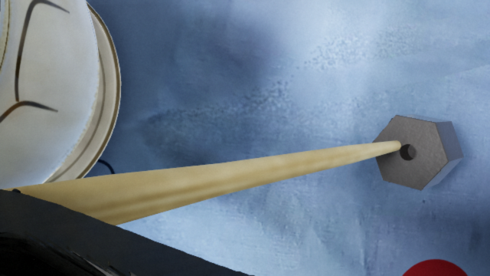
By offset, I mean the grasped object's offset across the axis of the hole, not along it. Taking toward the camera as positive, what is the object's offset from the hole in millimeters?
-3.4 mm
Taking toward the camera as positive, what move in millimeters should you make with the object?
3.4 mm
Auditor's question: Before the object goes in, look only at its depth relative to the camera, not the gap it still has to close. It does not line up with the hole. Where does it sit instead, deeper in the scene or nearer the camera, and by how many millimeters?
Deeper in the scene, 3.4 mm
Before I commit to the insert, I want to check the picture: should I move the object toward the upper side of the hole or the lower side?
Move it toward the lower side in the picture.
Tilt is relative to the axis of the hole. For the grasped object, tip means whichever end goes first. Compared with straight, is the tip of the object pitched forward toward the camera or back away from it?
The tip is pitched back away from the camera.
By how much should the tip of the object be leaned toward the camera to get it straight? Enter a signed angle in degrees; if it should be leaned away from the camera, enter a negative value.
2°
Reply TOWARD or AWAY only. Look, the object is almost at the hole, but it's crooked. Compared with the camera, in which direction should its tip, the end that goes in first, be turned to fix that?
TOWARD
